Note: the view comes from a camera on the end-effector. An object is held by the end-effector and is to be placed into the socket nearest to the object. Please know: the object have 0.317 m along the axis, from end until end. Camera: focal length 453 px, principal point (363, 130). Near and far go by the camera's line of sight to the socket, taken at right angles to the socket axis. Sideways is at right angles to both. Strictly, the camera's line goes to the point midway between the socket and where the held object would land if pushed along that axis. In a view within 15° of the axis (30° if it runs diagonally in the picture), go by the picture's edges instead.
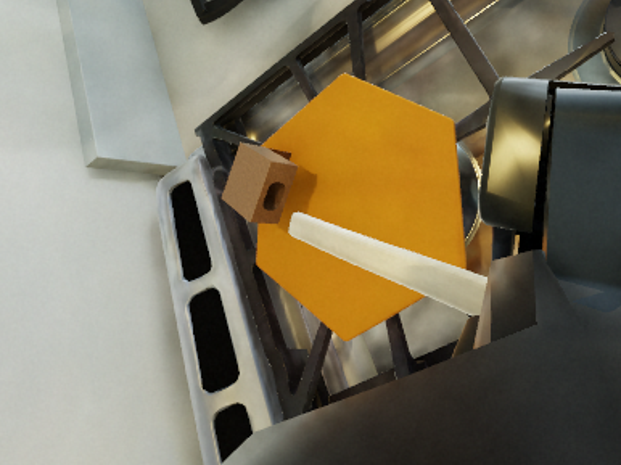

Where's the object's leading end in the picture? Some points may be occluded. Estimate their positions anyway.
(293, 223)
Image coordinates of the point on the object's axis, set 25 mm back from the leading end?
(315, 231)
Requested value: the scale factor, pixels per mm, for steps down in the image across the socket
1.5
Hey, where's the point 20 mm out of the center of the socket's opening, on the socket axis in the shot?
(290, 207)
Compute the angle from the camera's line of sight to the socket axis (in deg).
39 degrees
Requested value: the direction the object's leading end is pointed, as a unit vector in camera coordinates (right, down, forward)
[-0.63, -0.04, 0.78]
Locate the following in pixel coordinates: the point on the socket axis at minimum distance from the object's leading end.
(296, 212)
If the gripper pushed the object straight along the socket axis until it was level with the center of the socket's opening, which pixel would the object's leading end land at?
(271, 206)
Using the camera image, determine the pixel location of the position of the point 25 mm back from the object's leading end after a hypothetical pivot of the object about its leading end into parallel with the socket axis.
(317, 240)
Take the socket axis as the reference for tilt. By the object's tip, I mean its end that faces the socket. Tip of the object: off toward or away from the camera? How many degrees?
Away, 11°
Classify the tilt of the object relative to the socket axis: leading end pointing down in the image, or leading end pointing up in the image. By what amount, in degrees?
down, 8 degrees
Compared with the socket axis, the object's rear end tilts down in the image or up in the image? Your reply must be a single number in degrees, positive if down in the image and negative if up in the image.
-8
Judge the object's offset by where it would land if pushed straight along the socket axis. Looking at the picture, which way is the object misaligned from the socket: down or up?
Down
